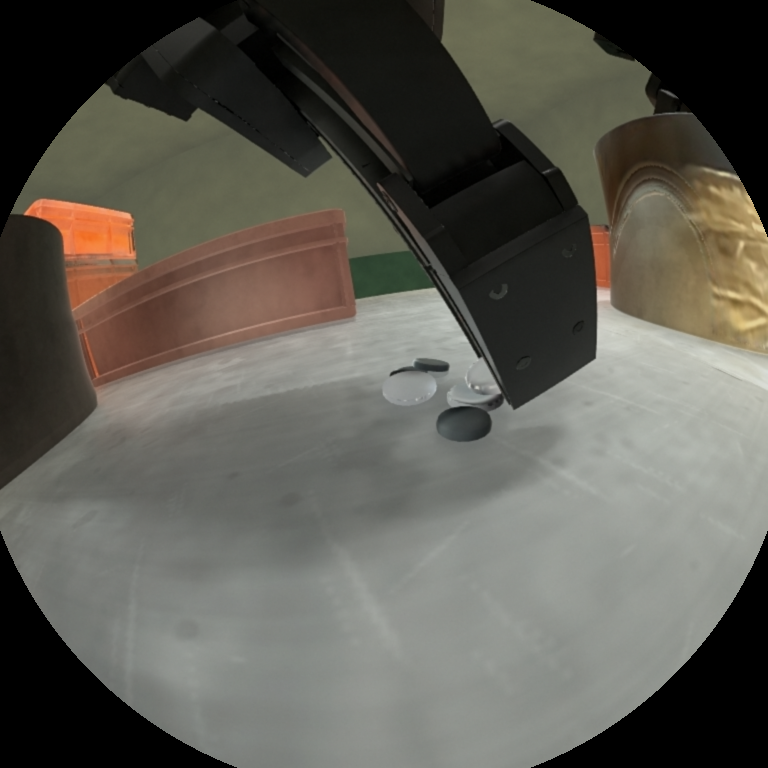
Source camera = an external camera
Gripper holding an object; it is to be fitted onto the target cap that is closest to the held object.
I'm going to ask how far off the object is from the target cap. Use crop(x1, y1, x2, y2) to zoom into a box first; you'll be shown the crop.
crop(440, 280, 640, 480)
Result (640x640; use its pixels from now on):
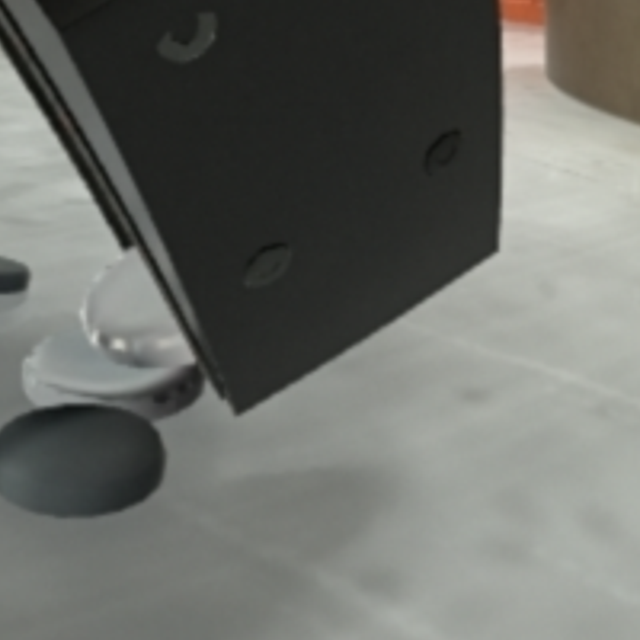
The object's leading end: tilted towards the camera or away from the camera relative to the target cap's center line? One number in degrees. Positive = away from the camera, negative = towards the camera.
10
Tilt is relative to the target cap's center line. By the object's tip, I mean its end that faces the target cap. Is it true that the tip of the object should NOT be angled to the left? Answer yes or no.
no
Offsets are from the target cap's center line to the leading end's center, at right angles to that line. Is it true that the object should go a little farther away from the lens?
Yes
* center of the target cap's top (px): (114, 356)
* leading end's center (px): (187, 300)
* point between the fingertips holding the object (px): (289, 236)
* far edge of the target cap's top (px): (117, 319)
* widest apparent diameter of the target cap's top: 185 px
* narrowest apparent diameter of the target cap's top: 80 px
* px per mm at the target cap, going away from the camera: 4.1
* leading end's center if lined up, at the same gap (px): (112, 269)
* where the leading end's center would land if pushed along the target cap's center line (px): (186, 395)
